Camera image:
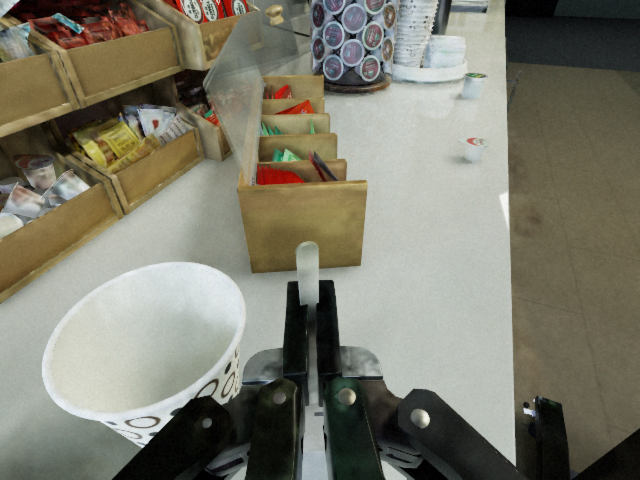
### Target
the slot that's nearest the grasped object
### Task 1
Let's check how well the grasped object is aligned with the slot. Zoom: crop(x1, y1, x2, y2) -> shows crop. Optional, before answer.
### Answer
crop(270, 340, 370, 440)
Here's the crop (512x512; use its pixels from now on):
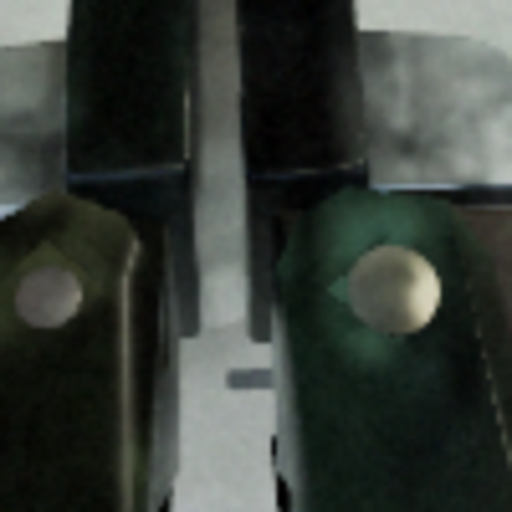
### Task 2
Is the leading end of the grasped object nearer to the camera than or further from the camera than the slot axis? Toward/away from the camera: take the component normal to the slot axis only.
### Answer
Further
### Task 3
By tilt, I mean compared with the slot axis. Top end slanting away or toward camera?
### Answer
toward
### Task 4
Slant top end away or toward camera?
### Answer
away
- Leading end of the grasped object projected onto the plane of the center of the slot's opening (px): (227, 321)
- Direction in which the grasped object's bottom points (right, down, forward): [0.00, 0.65, 0.76]
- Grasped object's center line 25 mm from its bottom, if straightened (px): (223, 196)
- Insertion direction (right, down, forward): [0.00, 0.78, 0.62]
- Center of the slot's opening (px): (260, 379)
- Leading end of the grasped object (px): (227, 318)
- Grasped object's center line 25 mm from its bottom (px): (223, 241)
